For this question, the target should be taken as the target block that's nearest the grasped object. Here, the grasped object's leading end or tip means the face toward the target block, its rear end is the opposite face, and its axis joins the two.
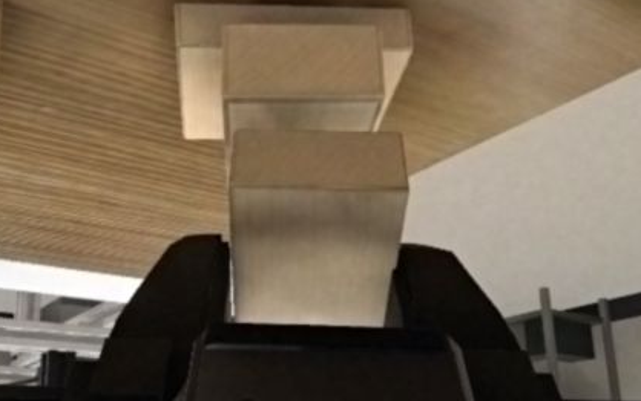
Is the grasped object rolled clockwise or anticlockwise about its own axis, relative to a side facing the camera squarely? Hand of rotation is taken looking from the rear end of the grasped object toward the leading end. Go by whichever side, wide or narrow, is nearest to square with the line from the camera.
Clockwise

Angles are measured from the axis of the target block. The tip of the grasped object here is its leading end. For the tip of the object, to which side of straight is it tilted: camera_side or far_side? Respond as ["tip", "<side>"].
["tip", "far_side"]

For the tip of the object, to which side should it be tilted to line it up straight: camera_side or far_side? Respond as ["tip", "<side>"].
["tip", "camera_side"]

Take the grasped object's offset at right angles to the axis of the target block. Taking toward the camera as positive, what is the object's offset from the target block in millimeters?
5.3 mm

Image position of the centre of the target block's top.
[295, 166]

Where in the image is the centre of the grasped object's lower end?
[310, 249]

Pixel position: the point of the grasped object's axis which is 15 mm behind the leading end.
[311, 308]

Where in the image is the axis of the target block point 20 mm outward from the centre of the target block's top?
[297, 256]

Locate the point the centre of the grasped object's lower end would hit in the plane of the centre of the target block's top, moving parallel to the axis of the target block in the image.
[307, 155]
